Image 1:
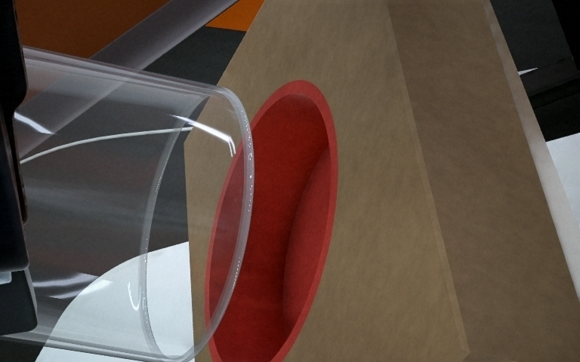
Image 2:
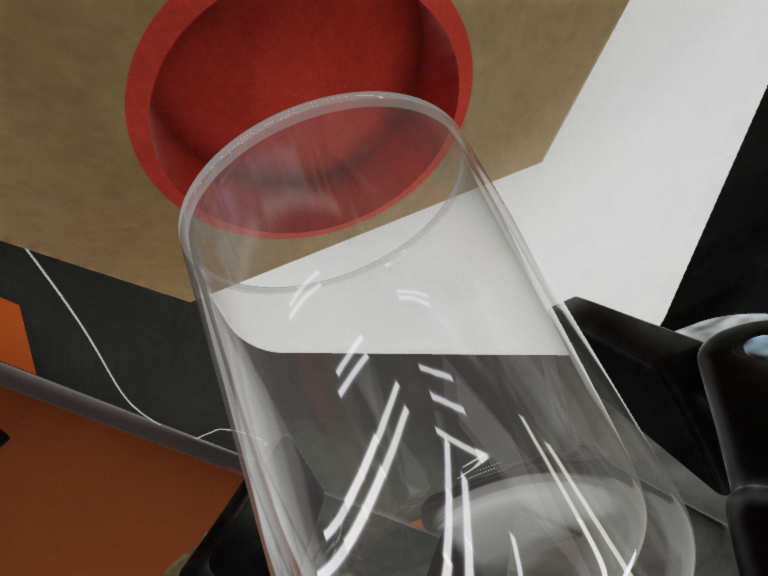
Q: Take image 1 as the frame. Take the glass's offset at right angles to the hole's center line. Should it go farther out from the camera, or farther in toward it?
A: Farther in toward the camera, 8.4 mm.
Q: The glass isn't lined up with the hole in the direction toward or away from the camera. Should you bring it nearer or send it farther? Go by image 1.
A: Nearer
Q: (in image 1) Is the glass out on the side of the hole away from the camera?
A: Yes
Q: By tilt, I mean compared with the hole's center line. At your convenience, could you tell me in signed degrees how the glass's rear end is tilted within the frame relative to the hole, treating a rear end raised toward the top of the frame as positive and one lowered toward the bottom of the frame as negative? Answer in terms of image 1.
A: -2°
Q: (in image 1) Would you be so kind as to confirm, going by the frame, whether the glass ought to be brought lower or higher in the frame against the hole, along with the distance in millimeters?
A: Higher, 2.2 mm
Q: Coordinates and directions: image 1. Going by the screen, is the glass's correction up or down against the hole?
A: The correction is up on the screen.
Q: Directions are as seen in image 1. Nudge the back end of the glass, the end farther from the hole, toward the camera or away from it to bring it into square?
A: Away from it
